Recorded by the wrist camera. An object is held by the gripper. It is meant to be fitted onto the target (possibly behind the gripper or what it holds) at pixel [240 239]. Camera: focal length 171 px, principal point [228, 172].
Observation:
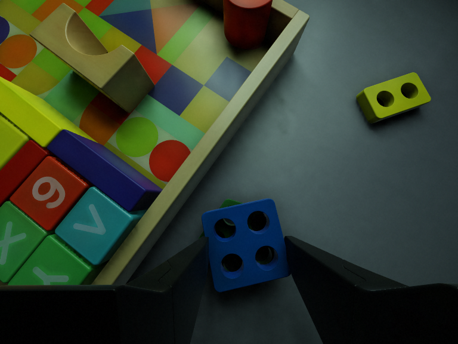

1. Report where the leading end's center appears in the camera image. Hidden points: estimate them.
[244, 240]
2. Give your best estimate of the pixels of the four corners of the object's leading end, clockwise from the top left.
[202, 212], [270, 197], [288, 269], [216, 286]
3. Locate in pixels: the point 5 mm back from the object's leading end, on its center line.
[245, 242]
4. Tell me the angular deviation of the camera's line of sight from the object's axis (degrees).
13.7
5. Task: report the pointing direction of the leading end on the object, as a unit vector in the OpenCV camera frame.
[0.00, 0.15, 0.99]
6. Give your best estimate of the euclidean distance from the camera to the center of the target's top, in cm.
11.9 cm
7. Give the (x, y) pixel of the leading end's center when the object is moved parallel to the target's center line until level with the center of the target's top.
[243, 238]
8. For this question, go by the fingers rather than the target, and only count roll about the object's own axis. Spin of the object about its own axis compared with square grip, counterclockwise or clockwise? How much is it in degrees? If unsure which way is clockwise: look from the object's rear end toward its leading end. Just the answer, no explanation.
11.7 deg counterclockwise
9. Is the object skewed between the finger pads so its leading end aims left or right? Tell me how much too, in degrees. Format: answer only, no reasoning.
0.3 deg left
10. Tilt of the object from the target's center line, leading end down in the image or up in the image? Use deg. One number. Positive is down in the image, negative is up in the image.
0.0
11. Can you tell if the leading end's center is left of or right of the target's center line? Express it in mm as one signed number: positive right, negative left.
2.0
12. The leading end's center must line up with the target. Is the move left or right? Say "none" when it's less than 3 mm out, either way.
none
